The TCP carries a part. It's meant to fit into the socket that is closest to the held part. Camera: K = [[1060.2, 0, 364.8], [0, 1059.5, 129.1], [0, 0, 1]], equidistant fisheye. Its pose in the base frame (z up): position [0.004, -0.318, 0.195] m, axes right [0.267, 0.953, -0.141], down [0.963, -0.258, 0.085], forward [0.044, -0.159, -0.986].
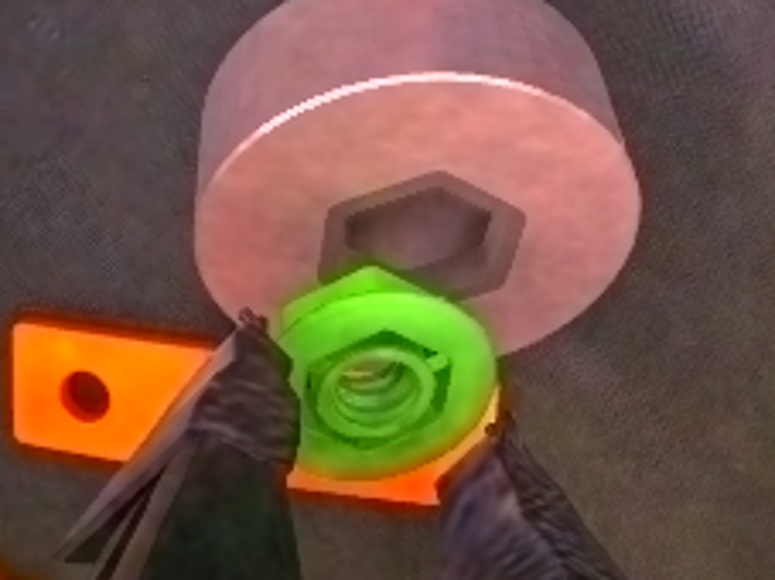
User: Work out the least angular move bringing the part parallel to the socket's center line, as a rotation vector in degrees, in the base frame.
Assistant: [9, 13, -7]
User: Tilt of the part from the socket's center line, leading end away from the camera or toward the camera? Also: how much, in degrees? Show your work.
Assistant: If it were straight, the part would be seen about 54° from end-on
It's seen about 39° from end-on
Its tail end leans 54 - 39 = 15° toward the camera, so its leading end points away from the camera
=> 15° away
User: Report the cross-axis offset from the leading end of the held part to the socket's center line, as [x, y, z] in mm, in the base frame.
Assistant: [1.9, 10.0, -1.6]
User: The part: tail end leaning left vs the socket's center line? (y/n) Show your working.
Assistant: Leading end at [361, 341]
10 mm back along its center line: [373, 385]
If it were straight, that would be at [365, 398]
The difference has a component of 9.8 px right
At about 7.13 px/mm, that's 9.8 / 7.13 = 1.4 mm
Its tail end leans asin(1.4 / 10) = 8° that way, so its leading end points left
=> no
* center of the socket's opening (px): [420, 249]
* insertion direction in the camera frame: [-0.06, -0.68, 0.73]
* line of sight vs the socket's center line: 50°
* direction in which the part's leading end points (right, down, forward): [-0.17, -0.44, 0.88]
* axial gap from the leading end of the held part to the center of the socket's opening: 16.8 mm
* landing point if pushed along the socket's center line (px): [355, 255]
